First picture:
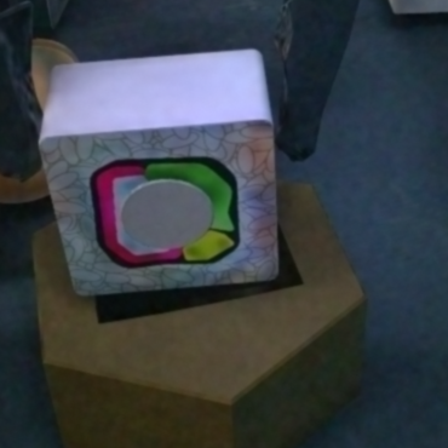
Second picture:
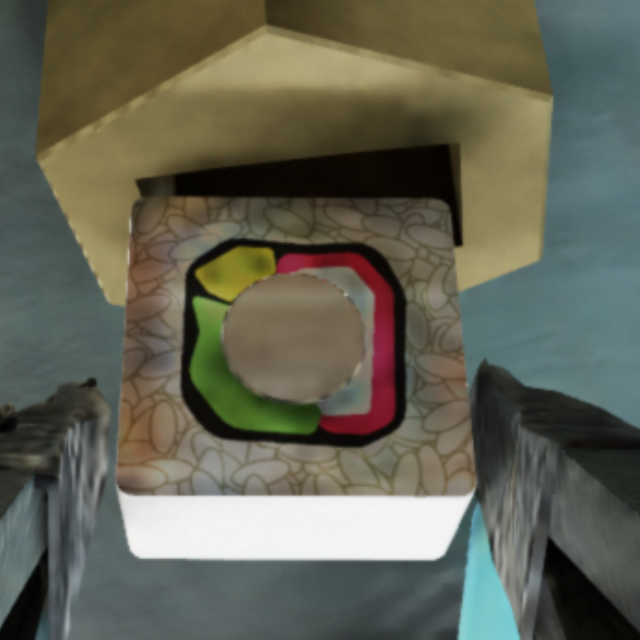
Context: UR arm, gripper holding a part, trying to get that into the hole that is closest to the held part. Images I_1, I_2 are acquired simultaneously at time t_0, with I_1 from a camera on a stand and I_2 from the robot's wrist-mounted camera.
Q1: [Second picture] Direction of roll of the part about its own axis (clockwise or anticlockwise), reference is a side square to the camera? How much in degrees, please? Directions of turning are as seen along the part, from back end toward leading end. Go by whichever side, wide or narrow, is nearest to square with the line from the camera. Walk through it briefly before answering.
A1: Across its leading end, its midline runs from (137, 242) to (436, 244)
Square to the camera, that would run from (138, 246) to (437, 241)
So it's rolled about 3° clockwise
Final answer: Clockwise, 3°
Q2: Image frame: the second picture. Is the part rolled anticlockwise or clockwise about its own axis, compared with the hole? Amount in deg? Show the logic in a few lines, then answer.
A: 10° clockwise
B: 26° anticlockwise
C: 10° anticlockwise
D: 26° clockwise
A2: Across its leading end, its midline runs from (137, 242) to (436, 244)
Matched to the hole, that would run from (141, 255) to (438, 231)
So it's rolled about 10° clockwise
Final answer: A
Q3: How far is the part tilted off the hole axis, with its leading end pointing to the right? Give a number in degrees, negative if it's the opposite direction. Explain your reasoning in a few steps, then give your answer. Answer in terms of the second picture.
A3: Leading end at (287, 243)
30 mm back along its center line: (291, 475)
If it were straight, that would be at (298, 471)
The difference has a component of 6.9 px to the left
At about 9.03 px/mm, that's 6.9 / 9.03 = 0.8 mm
Its back end leans asin(0.8 / 30) = 2° that way, so its leading end points to the right
Final answer: 2
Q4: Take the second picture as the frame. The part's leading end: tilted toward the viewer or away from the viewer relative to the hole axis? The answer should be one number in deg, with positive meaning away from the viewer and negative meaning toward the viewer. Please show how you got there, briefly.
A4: If it were straight, the part would be seen about 57° from end-on
It's seen about 59° from end-on
Its back end leans 59 - 57 = 2° away from the viewer, so its leading end points toward the viewer
Final answer: -2
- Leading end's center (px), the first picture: (176, 247)
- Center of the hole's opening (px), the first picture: (191, 262)
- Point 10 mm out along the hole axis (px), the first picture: (187, 223)
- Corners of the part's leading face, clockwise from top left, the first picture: (83, 218), (268, 202), (278, 280), (75, 297)
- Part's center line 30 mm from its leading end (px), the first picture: (159, 121)
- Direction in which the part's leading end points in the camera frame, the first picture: [0.06, 0.76, 0.65]
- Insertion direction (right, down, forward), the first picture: [0.03, 0.78, 0.62]
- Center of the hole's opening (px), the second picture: (306, 214)
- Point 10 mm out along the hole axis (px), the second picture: (310, 282)
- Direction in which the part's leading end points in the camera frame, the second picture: [0.00, -0.86, 0.52]
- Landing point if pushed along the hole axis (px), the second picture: (286, 215)
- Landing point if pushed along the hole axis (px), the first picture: (178, 263)
